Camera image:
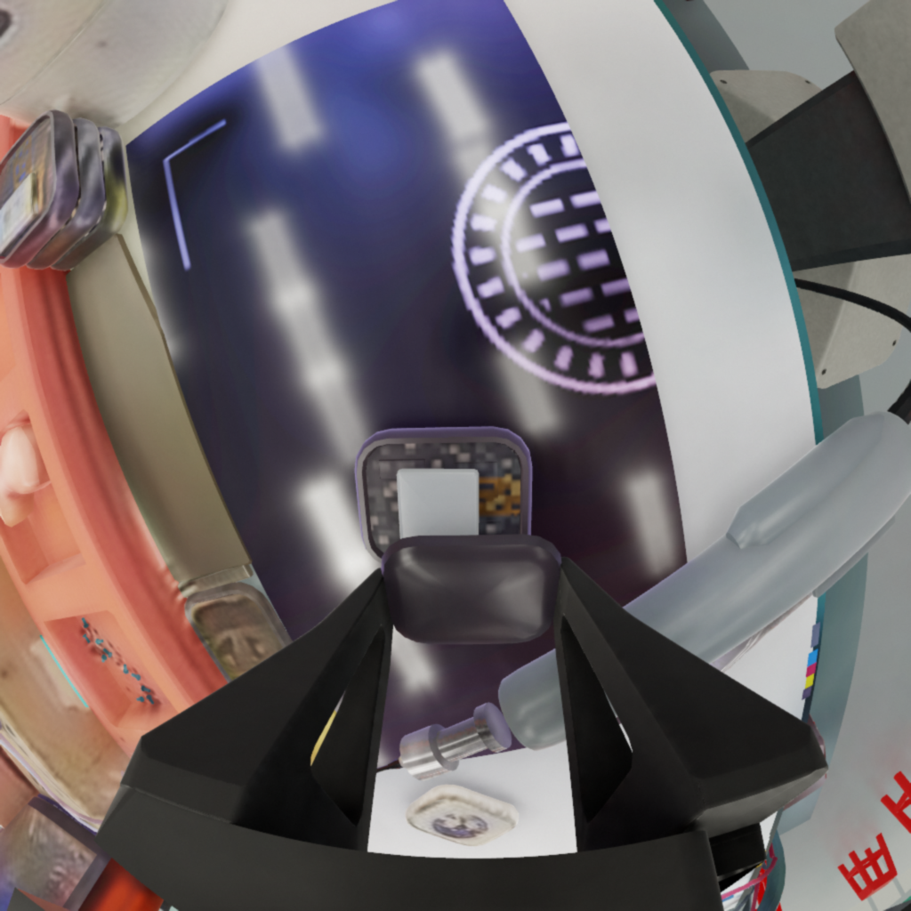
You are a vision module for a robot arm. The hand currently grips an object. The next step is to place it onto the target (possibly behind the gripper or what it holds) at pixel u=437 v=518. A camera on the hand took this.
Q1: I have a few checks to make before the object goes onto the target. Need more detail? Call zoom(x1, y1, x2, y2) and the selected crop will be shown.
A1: zoom(280, 400, 590, 710)
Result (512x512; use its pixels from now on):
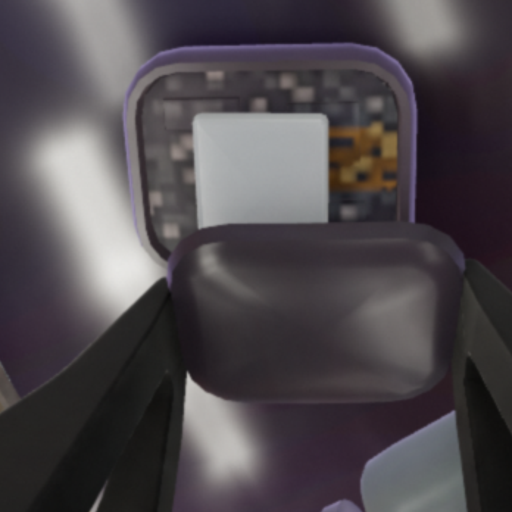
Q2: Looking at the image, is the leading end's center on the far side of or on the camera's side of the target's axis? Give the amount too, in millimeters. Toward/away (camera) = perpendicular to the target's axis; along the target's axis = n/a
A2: far side, 15.7 mm
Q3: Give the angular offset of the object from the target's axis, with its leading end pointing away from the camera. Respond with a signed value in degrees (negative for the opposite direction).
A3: -13
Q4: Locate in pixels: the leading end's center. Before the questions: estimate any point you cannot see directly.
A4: x=316, y=315
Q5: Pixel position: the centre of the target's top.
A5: x=260, y=194
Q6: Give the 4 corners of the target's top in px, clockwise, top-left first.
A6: x=189, y=116, x=329, y=116, x=328, y=267, x=198, y=265
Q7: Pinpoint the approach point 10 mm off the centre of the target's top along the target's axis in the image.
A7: x=253, y=222
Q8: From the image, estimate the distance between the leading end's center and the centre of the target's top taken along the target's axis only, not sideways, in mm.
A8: 6.2 mm
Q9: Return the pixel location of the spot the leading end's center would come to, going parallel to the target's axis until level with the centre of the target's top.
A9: x=317, y=294
